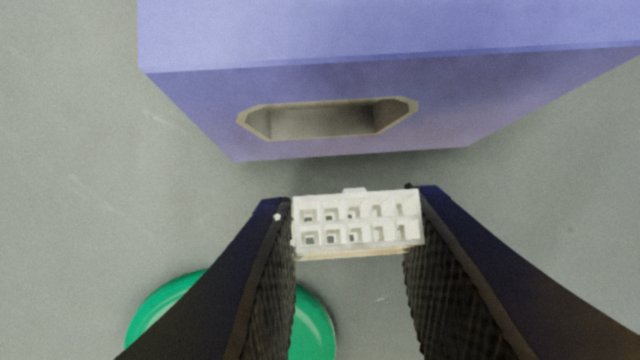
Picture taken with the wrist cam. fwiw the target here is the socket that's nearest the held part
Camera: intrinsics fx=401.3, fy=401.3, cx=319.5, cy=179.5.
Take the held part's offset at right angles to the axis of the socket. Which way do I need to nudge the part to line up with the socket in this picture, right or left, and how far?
Left, 3 mm

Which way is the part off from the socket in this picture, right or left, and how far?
Right, 3 mm

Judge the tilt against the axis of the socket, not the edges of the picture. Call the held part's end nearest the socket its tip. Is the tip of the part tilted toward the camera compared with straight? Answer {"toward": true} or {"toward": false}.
{"toward": false}

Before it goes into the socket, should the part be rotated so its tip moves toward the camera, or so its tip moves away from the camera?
It should be rotated so its tip moves toward the camera.

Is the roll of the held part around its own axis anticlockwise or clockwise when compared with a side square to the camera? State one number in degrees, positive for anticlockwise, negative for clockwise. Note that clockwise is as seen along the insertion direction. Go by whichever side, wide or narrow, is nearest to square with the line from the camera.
-7

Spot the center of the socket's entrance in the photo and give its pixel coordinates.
[326, 122]

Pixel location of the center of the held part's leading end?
[348, 197]

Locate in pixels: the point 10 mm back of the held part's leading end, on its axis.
[352, 247]

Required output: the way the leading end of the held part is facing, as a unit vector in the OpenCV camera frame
[-0.07, -0.98, 0.21]

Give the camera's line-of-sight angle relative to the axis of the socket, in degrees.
75°

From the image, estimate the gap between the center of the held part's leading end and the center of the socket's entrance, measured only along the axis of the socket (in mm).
16 mm

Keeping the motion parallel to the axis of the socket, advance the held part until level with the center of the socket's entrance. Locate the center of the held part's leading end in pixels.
[341, 120]
